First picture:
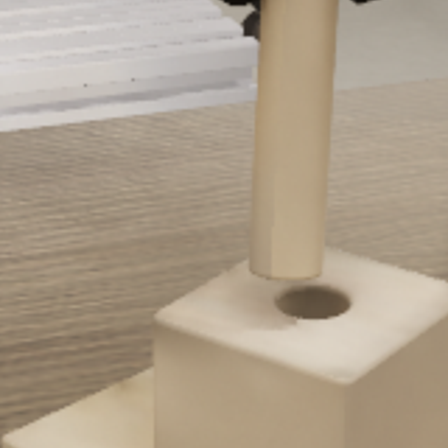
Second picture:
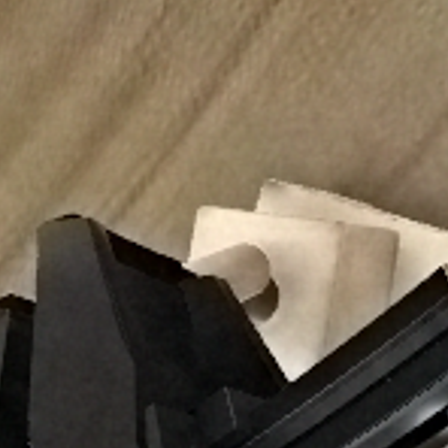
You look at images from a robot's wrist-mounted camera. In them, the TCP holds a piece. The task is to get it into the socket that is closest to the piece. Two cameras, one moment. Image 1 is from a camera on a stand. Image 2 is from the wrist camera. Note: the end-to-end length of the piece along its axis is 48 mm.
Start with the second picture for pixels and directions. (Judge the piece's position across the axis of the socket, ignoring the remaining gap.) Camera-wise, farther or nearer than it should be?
Nearer
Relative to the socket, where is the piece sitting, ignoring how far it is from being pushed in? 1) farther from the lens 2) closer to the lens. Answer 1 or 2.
2
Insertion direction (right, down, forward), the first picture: [-0.02, 0.92, 0.39]
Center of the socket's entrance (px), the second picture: [253, 296]
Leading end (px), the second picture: [246, 269]
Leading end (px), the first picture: [285, 273]
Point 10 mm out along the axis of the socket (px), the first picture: [314, 228]
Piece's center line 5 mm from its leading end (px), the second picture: [233, 274]
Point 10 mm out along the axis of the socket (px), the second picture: [224, 296]
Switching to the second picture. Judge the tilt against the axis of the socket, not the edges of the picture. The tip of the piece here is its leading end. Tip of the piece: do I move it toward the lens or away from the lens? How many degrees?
Toward the lens, 4°
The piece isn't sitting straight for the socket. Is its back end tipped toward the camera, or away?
Toward
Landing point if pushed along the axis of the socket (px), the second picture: [262, 270]
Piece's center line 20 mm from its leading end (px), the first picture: [294, 112]
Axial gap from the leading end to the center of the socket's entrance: 6 mm
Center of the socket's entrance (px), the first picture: [312, 300]
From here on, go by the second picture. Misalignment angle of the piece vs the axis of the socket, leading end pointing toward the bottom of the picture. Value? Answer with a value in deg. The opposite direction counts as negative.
-13
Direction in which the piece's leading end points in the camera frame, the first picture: [-0.06, 0.98, 0.17]
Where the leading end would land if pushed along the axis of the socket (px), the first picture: [284, 313]
